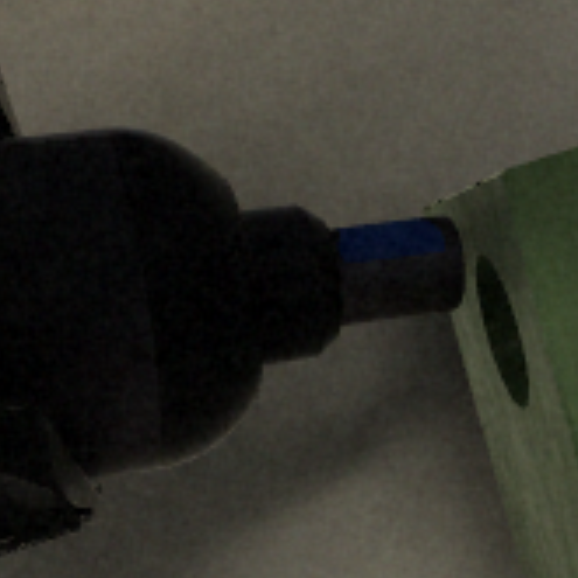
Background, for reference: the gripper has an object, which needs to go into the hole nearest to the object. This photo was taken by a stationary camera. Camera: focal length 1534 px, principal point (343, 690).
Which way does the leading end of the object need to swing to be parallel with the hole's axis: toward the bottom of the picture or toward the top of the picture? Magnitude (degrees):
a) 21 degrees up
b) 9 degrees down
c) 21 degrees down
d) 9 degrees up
d

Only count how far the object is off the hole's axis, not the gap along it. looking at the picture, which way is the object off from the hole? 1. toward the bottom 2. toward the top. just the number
2

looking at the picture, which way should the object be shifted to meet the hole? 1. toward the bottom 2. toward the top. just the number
1

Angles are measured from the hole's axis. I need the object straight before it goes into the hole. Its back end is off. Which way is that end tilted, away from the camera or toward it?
Toward the camera.

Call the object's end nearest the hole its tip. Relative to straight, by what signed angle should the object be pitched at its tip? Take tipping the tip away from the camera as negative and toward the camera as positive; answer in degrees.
+8°

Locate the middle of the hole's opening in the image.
(501, 332)

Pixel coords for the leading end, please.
(451, 262)

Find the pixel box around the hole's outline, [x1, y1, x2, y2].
[475, 254, 529, 408]

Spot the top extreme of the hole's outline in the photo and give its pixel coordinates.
(480, 255)

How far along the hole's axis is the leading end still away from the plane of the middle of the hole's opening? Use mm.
3 mm

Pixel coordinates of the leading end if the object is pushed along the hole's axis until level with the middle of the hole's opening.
(478, 254)

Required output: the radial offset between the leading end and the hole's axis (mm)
9

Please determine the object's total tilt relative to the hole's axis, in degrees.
12
